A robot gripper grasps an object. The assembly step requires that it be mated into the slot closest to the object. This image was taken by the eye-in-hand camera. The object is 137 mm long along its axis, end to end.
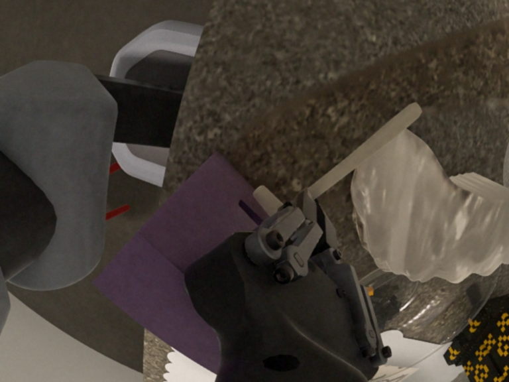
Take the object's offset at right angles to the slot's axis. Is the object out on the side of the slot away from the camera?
Yes
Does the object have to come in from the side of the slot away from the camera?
Yes
